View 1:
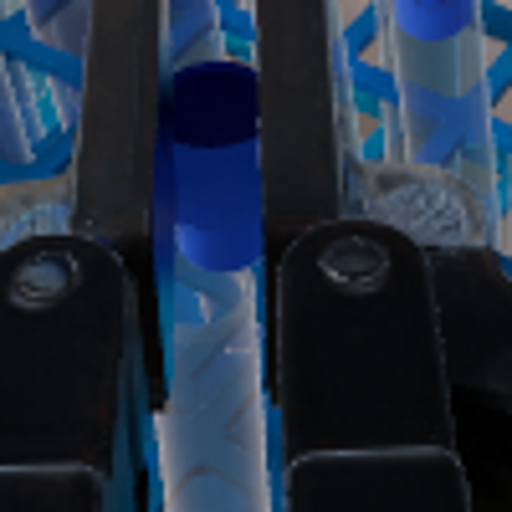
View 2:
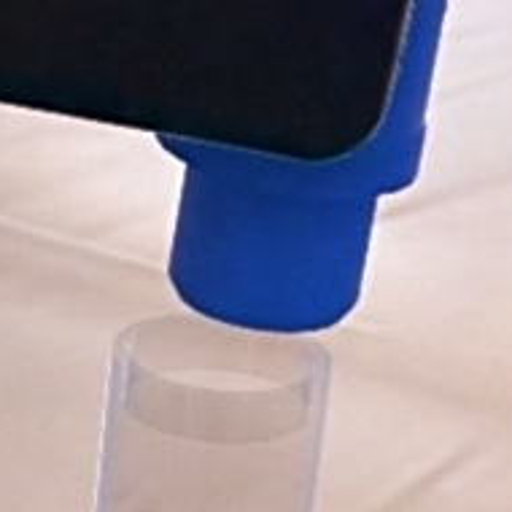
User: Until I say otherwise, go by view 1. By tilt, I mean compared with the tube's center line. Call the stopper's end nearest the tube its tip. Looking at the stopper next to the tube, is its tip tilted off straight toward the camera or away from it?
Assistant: Its tip is tilted off toward the camera.
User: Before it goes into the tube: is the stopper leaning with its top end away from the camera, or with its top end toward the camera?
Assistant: away
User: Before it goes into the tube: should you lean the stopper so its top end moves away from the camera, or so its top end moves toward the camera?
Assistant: toward
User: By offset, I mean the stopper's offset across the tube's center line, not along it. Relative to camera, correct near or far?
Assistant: Near
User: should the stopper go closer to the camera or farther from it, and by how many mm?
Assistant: closer to the camera, 2 mm
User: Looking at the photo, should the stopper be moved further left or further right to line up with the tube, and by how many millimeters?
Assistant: Further left, 3 mm
